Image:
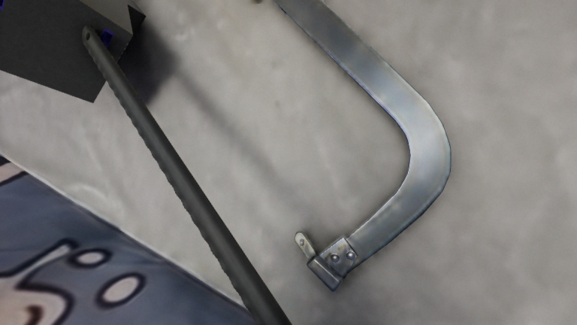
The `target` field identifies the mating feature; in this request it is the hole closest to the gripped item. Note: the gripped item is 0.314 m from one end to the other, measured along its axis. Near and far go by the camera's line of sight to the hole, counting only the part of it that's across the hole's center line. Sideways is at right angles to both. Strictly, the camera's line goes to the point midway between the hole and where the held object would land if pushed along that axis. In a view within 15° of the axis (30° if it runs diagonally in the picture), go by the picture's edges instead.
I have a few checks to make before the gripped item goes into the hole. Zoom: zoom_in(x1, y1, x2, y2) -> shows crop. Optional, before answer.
zoom_in(20, 0, 130, 110)
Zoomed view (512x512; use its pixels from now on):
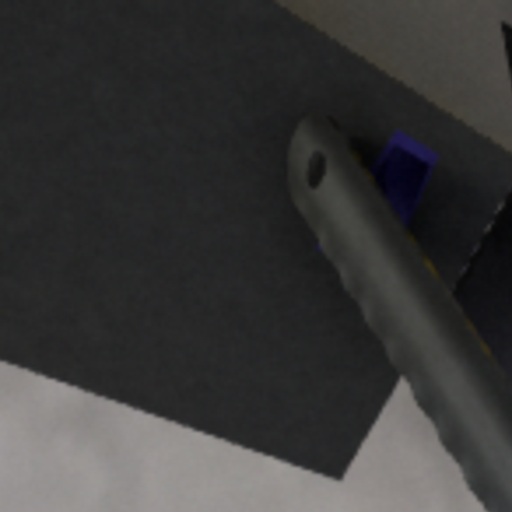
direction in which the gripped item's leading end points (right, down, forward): [-0.63, -0.73, 0.28]

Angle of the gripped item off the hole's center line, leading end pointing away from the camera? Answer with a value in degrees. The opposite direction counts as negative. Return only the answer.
-3

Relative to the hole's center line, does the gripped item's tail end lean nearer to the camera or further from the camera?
further
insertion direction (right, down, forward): [-0.47, -0.71, 0.52]
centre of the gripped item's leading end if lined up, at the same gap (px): [389, 212]
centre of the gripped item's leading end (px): [297, 136]
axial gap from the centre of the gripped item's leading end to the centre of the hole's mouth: 1.2 mm
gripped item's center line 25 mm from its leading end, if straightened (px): [283, 233]

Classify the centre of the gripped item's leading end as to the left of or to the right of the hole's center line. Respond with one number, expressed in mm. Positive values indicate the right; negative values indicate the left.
-7.7

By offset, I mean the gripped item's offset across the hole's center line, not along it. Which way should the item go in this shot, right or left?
It should go right.

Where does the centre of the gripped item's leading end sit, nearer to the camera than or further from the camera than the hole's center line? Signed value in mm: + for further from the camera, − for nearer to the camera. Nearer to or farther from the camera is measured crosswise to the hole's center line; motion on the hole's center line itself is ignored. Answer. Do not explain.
-4.8

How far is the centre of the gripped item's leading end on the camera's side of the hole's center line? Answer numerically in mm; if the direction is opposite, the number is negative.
4.8
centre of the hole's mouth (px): [389, 208]

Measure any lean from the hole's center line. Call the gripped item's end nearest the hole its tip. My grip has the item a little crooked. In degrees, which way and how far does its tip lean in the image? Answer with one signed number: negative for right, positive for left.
17°

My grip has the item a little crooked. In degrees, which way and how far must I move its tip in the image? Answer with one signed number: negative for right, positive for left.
-17°
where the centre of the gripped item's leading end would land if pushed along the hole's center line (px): [298, 132]
